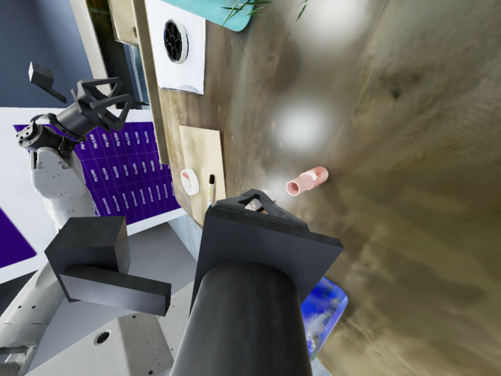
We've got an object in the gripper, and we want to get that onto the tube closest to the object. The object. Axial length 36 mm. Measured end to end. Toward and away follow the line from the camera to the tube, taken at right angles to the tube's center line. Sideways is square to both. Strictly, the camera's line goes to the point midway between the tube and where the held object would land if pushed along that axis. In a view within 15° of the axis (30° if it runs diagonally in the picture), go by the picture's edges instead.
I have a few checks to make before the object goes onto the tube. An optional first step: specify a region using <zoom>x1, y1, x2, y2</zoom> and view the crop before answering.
<zoom>200, 150, 300, 250</zoom>
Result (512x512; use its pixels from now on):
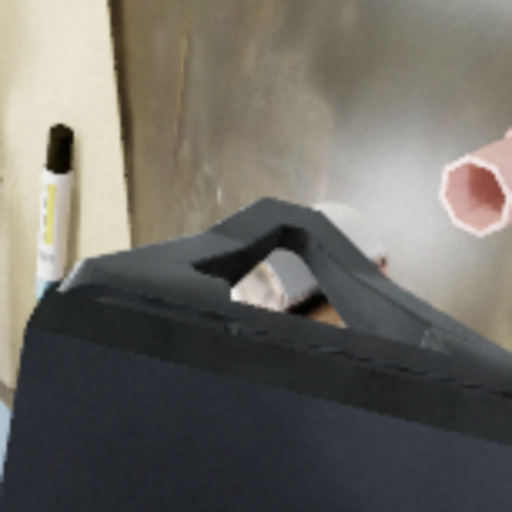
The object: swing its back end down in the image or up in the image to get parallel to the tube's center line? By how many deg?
down, 0.6°
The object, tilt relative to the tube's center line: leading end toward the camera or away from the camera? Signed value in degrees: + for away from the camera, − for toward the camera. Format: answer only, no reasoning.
7.5
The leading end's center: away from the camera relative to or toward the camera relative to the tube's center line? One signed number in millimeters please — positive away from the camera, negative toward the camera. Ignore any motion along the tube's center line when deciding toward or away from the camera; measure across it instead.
14
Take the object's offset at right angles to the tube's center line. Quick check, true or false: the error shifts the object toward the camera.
False
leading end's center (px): (341, 256)
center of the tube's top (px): (474, 196)
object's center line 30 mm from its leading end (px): (256, 296)
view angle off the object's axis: 39.8°
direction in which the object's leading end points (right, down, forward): [0.65, -0.22, 0.73]
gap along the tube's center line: 36 mm
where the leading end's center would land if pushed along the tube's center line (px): (432, 210)
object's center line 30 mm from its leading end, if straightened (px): (246, 303)
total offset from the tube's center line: 14 mm
